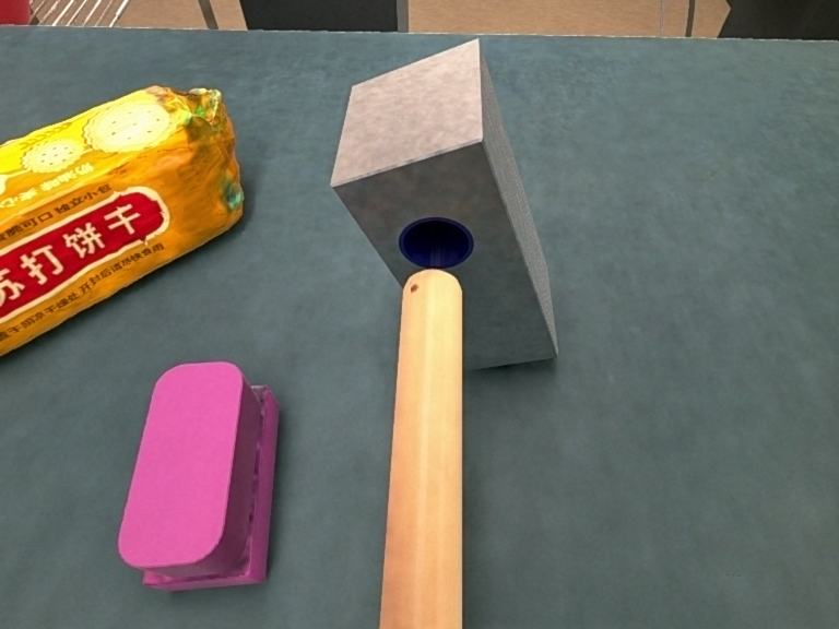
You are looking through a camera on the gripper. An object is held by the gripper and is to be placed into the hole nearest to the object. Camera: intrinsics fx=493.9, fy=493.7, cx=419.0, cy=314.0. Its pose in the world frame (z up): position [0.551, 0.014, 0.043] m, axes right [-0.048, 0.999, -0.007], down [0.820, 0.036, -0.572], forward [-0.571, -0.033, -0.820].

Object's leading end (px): [433, 276]
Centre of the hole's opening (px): [436, 244]
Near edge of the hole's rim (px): [437, 220]
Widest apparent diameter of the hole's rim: 66 px
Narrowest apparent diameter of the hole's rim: 45 px
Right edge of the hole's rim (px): [469, 245]
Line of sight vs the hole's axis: 47°
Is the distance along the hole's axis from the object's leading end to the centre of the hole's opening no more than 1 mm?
No
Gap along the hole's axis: 16.2 mm
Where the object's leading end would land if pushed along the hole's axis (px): [435, 231]
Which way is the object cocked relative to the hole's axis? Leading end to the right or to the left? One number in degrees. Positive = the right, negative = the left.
0
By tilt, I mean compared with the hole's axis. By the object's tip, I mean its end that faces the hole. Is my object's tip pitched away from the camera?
No.
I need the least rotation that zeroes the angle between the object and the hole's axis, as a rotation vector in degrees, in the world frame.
[0, -5, 0]
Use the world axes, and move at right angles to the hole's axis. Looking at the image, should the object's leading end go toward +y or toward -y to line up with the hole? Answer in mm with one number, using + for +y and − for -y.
+0.4
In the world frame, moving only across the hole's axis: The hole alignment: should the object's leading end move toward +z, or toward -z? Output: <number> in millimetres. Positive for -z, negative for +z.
+5.3
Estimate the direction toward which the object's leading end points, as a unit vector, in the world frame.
[-1.00, 0.00, 0.09]
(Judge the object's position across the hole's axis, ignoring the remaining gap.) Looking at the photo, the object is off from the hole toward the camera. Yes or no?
Yes
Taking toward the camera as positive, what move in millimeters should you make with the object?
-5.3 mm
